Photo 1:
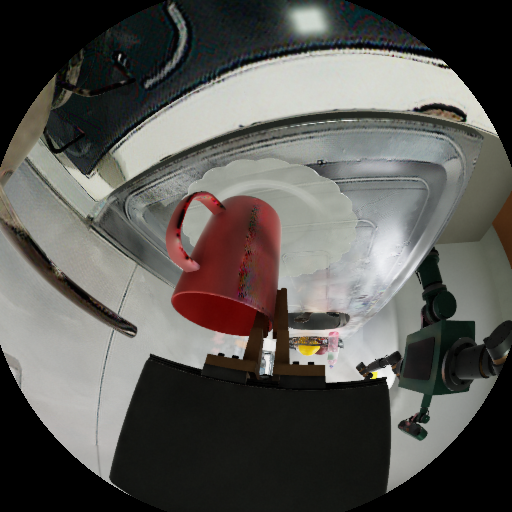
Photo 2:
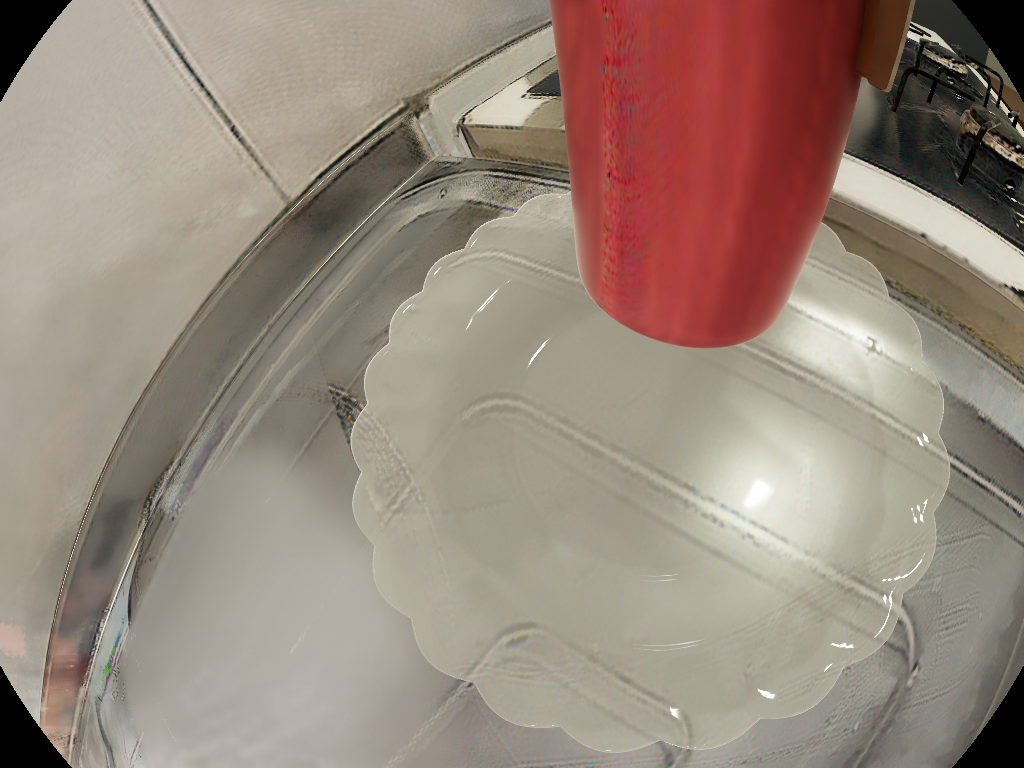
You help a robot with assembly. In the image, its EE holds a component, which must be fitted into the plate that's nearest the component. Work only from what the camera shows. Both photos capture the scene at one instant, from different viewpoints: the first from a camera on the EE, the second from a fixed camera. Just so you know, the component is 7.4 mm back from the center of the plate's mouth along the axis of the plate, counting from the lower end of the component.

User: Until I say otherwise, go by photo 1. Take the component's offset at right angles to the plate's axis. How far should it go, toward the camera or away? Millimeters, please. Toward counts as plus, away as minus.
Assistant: -32.4 mm
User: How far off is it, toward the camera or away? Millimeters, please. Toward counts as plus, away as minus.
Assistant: +32.4 mm
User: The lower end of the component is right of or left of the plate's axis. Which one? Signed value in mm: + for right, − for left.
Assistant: -24.9
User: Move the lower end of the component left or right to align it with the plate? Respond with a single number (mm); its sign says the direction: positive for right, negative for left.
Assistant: +24.9
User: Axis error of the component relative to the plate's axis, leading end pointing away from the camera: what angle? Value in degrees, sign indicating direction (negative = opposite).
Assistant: +10
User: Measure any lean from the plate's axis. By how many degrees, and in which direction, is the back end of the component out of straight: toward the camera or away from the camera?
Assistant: 10°, toward the camera
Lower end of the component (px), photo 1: [246, 223]
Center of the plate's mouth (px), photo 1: [266, 239]
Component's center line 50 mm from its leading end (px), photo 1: [235, 259]
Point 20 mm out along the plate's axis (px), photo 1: [264, 253]
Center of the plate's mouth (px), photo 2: [658, 381]
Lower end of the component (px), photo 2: [682, 269]
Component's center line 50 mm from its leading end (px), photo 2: [700, 133]
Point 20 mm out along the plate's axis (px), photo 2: [660, 347]
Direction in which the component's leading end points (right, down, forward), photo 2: [0.15, 0.58, 0.80]
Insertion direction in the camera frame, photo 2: [0.28, 0.45, 0.85]
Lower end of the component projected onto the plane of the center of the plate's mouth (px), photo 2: [681, 283]
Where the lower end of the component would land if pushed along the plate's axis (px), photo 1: [247, 218]
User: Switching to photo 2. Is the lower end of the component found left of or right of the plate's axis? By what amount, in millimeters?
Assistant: Right, 4.8 mm
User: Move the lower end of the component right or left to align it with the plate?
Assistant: Left
